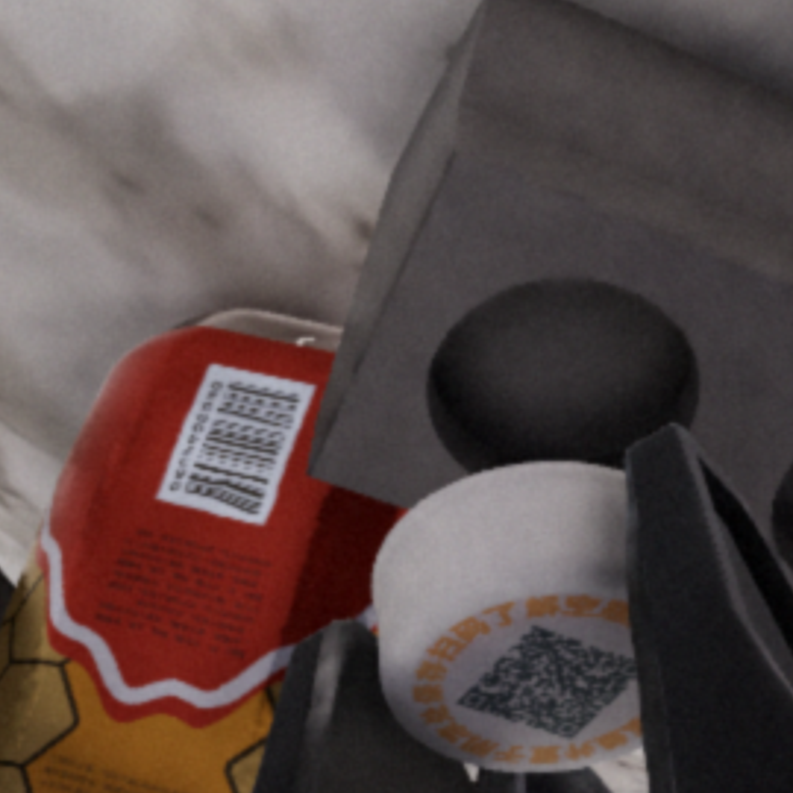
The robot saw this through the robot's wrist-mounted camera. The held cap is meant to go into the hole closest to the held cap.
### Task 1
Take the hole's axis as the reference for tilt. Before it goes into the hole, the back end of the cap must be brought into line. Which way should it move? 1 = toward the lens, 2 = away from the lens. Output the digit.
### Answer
1

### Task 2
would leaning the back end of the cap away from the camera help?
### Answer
no

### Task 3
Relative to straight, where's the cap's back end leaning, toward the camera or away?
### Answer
It's leaning away from the camera.

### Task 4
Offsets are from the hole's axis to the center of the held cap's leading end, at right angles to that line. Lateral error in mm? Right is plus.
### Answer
-3.5 mm

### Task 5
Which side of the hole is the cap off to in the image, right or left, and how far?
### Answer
Left, 3.5 mm

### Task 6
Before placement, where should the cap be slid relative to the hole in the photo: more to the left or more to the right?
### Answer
It should be slid more to the right.

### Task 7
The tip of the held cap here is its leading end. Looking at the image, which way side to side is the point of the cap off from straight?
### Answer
Left

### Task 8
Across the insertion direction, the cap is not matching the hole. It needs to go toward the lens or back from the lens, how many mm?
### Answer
Back from the lens, 4.6 mm.
